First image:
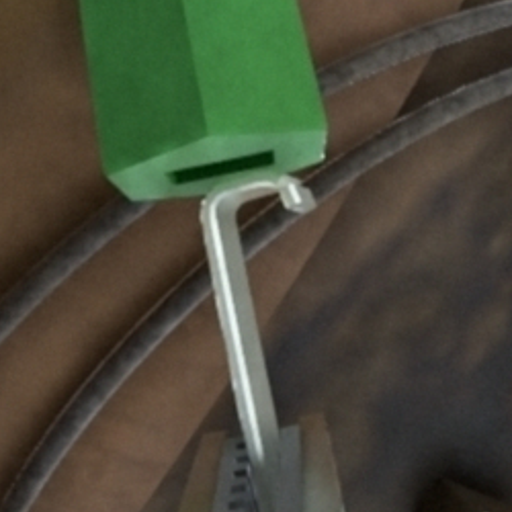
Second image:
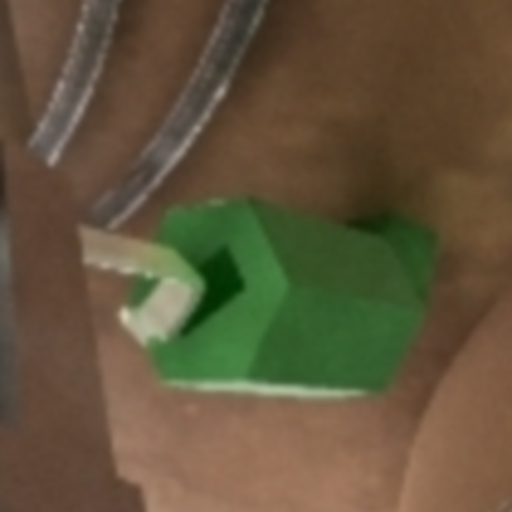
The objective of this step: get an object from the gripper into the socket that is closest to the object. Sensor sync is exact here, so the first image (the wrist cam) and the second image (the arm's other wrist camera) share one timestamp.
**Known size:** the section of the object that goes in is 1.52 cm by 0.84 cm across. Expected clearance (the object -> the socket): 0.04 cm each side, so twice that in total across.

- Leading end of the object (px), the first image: (251, 178)
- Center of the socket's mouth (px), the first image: (221, 168)
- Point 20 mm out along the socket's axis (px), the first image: (248, 302)
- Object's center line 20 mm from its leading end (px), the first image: (279, 312)
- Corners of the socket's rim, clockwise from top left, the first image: (163, 172), (274, 149), (275, 164), (173, 185)
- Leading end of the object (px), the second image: (178, 300)
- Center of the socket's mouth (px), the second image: (203, 291)
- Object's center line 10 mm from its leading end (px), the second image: (138, 292)
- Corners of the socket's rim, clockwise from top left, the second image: (163, 295), (226, 243), (247, 287), (181, 339)
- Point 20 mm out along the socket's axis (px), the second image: (123, 275)
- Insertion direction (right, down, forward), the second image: [0.70, 0.25, 0.67]
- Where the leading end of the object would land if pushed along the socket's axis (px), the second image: (186, 302)
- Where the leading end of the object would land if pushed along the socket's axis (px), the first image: (248, 163)

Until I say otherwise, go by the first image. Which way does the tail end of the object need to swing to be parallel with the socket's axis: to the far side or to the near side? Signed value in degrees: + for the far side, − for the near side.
-1

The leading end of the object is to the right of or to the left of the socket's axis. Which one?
Right

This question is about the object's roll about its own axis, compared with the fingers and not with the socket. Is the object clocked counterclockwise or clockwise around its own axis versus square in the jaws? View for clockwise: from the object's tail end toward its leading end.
Counterclockwise

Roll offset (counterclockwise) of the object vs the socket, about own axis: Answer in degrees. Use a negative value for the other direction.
20
